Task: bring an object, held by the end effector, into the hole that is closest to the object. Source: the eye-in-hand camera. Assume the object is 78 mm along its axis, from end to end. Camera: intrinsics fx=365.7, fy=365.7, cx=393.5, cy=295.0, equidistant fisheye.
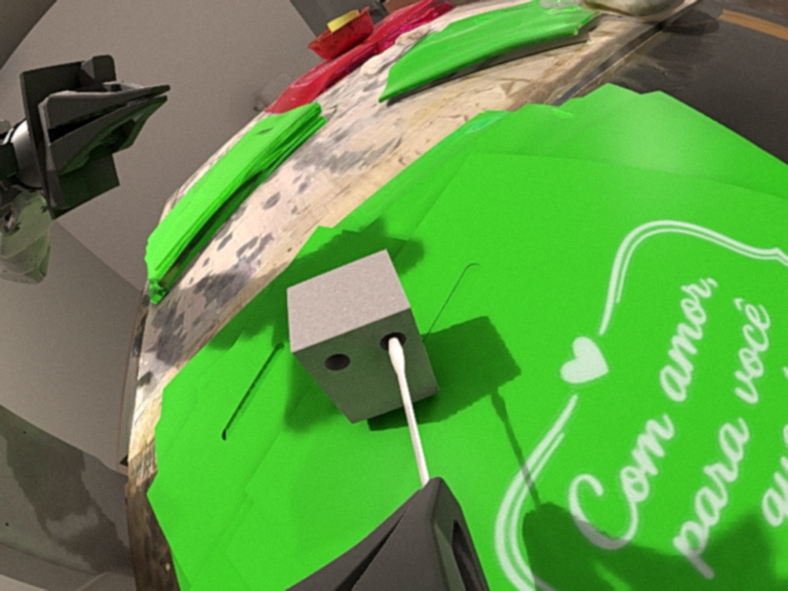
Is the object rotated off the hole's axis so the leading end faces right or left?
Right
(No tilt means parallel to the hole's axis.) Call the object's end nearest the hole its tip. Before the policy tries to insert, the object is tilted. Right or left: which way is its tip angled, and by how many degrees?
Right, 5 degrees
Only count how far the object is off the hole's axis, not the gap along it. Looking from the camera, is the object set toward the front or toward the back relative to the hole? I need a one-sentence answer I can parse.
It is set toward the front.
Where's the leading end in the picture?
(393, 338)
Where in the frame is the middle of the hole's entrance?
(393, 341)
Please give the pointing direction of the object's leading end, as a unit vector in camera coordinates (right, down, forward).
[-0.17, -0.69, 0.71]
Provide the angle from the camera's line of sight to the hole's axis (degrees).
51
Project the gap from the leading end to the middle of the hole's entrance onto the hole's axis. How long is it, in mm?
1.7 mm
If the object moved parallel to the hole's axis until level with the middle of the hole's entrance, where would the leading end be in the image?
(391, 335)
